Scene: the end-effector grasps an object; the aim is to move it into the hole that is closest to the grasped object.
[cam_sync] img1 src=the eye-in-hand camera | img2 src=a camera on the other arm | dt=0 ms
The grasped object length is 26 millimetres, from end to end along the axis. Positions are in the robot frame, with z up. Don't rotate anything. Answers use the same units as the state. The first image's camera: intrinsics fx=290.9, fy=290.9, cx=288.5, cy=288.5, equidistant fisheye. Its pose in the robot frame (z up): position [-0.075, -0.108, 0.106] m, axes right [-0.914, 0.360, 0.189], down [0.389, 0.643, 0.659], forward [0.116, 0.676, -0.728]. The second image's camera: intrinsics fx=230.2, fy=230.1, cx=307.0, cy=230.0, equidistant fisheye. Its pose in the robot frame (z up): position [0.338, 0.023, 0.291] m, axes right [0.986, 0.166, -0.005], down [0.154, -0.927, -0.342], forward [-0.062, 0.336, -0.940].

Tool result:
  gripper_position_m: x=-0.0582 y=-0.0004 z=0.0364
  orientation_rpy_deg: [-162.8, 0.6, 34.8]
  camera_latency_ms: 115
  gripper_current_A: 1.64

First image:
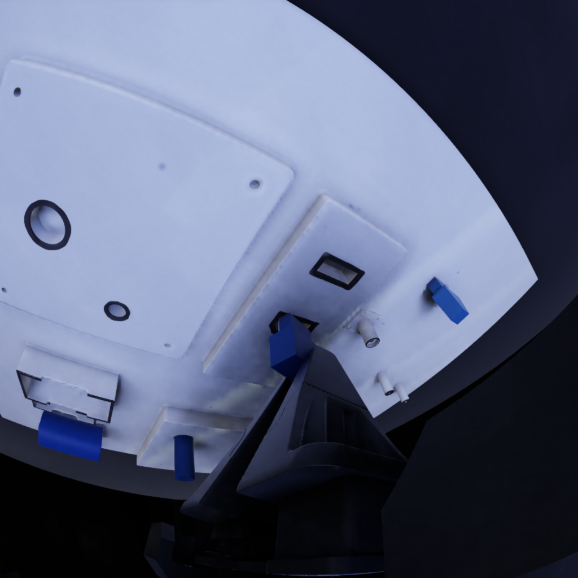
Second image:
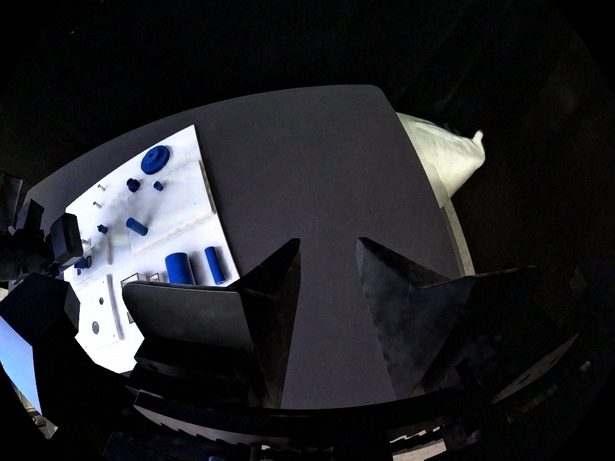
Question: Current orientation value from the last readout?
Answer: [-162.8, 0.6, 34.8]
